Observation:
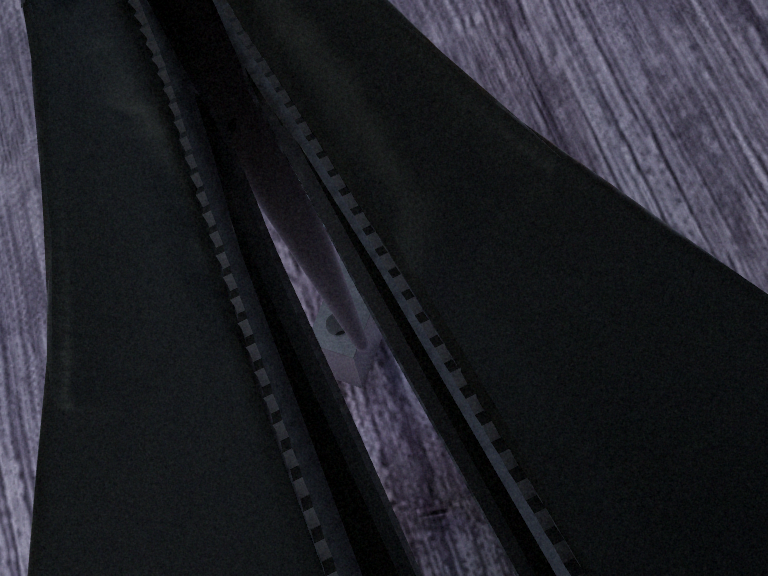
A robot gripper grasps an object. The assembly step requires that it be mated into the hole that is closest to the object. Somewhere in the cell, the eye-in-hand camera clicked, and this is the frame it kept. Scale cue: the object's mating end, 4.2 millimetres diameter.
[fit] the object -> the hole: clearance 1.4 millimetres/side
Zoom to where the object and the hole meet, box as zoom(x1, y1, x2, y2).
zoom(310, 280, 430, 400)
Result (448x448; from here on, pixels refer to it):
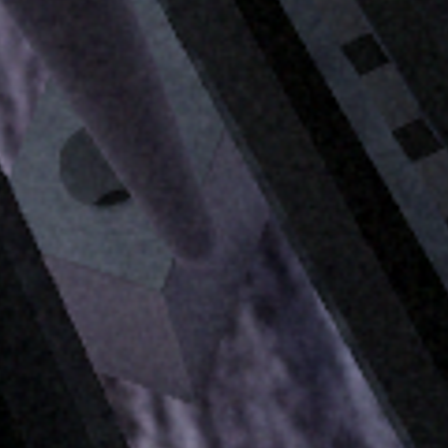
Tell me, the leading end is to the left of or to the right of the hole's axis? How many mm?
5.2 mm right
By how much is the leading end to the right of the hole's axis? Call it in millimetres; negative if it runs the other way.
5.2
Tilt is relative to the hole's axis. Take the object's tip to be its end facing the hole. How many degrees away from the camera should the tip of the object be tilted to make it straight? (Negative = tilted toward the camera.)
-9°
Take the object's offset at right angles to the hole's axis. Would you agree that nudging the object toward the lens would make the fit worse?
Yes
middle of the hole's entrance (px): x=103, y=164
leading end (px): x=199, y=250
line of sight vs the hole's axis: 20°
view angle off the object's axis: 9°
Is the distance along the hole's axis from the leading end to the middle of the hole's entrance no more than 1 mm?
yes
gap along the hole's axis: 0.5 mm
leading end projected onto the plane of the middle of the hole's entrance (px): x=199, y=252
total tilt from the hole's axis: 9°
